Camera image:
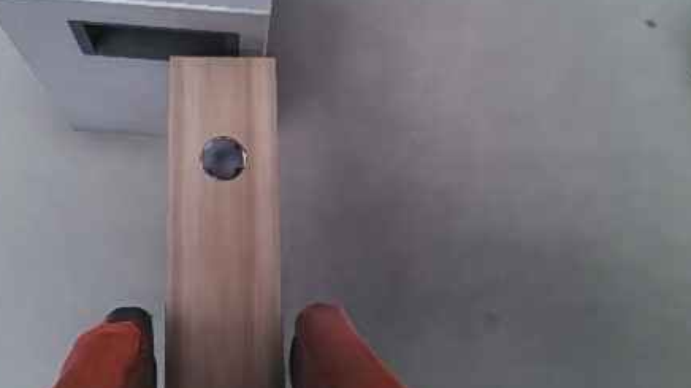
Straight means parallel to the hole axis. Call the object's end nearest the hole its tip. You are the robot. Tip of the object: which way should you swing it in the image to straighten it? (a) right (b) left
a
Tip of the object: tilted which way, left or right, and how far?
5.2° to the left
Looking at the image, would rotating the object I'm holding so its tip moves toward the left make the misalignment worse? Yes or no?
Yes
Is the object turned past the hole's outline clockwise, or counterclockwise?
clockwise
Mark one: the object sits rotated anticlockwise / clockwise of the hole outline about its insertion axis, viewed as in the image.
clockwise
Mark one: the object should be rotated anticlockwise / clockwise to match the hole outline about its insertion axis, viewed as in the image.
anticlockwise
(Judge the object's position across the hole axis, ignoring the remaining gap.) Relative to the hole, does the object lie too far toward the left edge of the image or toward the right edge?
It lies too far toward the right edge.
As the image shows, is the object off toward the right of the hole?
Yes
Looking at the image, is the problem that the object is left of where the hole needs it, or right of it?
It's right of it.
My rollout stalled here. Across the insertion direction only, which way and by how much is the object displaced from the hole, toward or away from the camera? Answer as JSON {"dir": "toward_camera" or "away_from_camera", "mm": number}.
{"dir": "toward_camera", "mm": 2}
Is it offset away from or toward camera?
Toward
